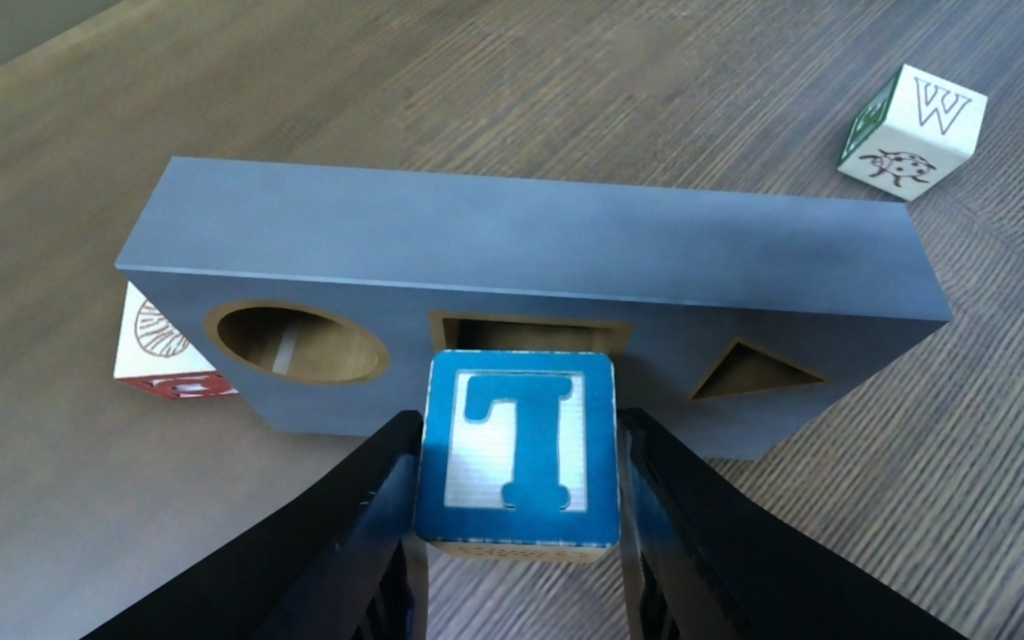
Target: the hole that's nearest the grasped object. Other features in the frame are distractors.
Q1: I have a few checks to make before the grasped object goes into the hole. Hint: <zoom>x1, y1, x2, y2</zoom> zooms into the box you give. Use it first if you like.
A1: <zoom>290, 150, 750, 610</zoom>
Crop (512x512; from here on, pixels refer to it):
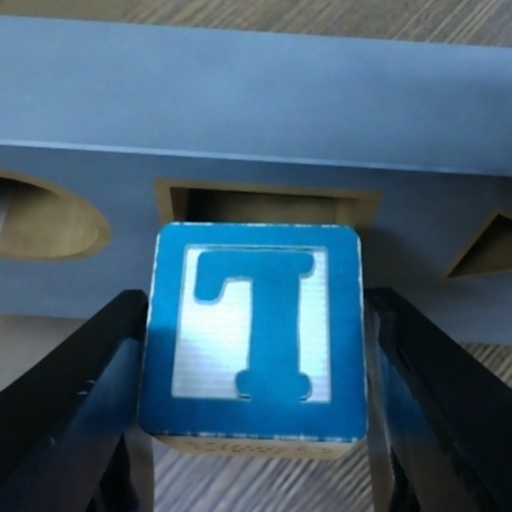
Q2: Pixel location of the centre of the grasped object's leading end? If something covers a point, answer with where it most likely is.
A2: [260, 258]
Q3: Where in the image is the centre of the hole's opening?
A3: [262, 236]
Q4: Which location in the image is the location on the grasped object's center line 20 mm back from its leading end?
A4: [256, 377]
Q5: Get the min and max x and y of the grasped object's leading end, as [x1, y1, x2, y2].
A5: [160, 220, 357, 288]
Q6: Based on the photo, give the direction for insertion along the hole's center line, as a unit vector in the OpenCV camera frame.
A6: [0.05, -0.85, 0.52]
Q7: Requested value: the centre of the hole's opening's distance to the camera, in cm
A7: 11.1 cm
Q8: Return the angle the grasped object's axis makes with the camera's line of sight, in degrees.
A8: 69
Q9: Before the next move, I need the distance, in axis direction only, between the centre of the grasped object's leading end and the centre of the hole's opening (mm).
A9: 6
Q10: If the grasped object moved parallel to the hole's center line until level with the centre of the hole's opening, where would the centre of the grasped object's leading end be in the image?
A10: [262, 225]
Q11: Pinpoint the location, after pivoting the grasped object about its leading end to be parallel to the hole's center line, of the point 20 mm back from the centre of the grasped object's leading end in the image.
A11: [255, 376]
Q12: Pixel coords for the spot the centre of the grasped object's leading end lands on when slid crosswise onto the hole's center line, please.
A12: [260, 268]
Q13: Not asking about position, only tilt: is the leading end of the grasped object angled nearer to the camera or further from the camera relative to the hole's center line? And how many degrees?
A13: 3° nearer
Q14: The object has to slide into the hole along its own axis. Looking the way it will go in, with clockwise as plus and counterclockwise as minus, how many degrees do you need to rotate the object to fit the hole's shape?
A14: +5°
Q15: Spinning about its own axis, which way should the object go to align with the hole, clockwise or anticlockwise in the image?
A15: It should go clockwise.
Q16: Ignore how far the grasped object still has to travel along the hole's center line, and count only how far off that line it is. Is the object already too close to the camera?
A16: Yes
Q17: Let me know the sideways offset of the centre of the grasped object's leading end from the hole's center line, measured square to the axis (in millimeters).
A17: 4
